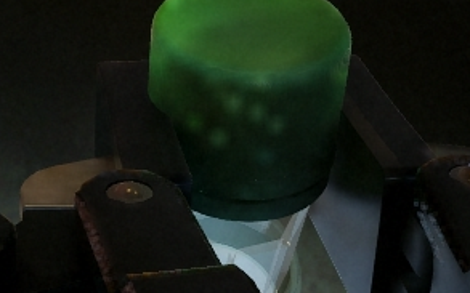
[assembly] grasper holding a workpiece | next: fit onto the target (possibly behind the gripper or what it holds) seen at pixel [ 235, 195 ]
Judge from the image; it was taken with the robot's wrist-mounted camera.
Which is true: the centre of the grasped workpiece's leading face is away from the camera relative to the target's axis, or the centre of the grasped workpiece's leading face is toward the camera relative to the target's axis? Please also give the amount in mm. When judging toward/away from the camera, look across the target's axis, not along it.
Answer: away, 1.6 mm

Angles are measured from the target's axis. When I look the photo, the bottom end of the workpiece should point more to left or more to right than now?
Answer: left

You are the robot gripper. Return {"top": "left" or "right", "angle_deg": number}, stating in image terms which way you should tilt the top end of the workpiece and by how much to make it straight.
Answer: {"top": "right", "angle_deg": 6}

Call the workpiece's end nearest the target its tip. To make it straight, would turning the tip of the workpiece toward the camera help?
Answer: No

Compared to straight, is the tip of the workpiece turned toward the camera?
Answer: Yes
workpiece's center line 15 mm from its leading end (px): (246, 73)
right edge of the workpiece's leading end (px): (329, 177)
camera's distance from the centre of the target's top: 16.6 cm
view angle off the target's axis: 34°
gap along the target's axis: 5.6 mm
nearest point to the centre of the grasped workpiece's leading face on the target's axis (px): (240, 173)
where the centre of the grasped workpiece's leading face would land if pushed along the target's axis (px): (232, 185)
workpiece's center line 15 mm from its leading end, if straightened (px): (253, 96)
